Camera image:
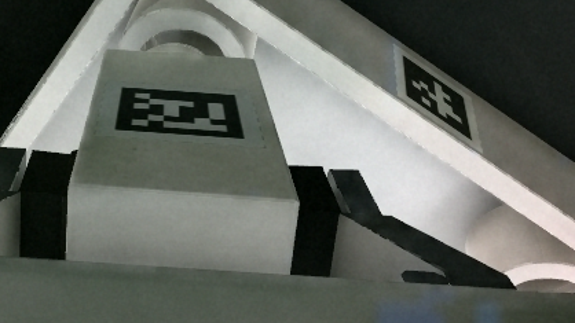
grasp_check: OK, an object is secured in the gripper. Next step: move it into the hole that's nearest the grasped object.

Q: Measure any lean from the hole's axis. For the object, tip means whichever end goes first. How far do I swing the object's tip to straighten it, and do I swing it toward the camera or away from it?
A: 15°, toward the camera

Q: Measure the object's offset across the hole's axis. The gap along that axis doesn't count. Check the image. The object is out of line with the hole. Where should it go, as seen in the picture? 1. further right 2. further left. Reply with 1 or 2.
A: 1

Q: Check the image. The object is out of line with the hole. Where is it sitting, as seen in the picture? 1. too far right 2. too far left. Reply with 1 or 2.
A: 2

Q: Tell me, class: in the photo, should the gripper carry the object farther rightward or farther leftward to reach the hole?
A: It should carry it farther rightward.

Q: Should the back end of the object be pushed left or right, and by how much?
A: Left, 6°

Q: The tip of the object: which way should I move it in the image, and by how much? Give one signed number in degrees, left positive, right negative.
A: -6°

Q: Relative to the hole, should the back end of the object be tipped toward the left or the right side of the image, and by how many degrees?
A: Toward the left side, 6 degrees
